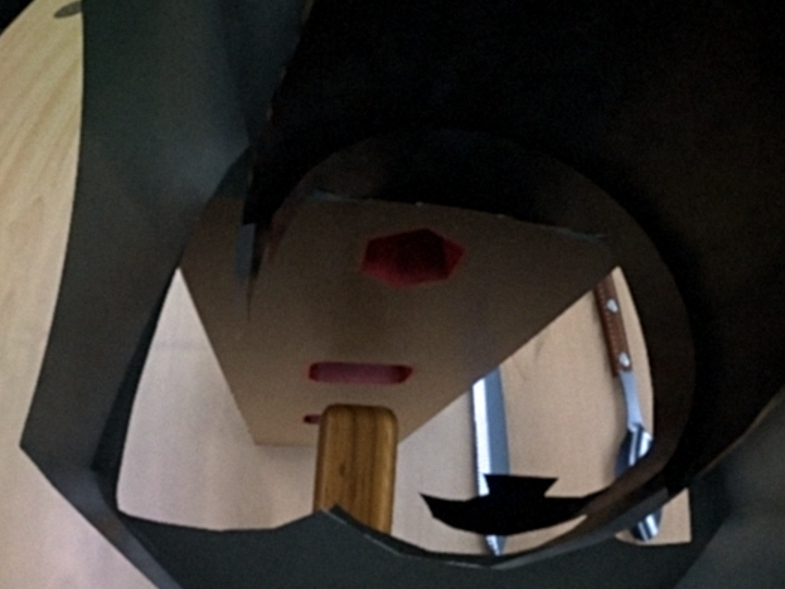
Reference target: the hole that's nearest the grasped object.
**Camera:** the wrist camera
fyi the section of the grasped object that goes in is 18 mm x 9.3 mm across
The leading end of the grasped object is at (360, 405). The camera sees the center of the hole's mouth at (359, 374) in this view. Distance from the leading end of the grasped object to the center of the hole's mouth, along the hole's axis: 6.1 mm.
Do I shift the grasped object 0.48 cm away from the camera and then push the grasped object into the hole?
Not yet. That move goes the wrong way. Swing the grasped object's rear end 4.0 degrees right, pivoting on its leading end. Twist it 6.9 degrees clockwise, as seen from its rear end. Move the grasped object 0.48 cm towards the camera. Then slide it straight in.
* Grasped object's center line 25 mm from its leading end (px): (352, 514)
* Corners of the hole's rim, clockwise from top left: (309, 360), (417, 365), (402, 385), (307, 381)
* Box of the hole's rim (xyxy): [307, 360, 417, 385]
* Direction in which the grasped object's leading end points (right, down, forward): [0.07, -0.95, 0.30]
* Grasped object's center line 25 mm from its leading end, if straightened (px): (360, 515)
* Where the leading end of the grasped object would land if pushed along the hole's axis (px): (360, 380)
